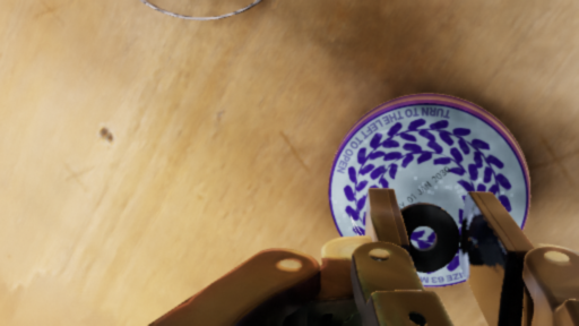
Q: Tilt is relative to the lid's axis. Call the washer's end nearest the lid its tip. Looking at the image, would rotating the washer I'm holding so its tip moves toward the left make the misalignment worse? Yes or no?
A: Yes
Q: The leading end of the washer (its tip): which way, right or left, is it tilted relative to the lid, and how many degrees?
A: Left, 11°
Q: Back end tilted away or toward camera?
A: toward
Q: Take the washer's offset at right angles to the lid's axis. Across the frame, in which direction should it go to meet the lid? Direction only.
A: left
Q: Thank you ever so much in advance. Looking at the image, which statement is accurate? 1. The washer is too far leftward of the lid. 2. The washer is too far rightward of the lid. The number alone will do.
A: 2
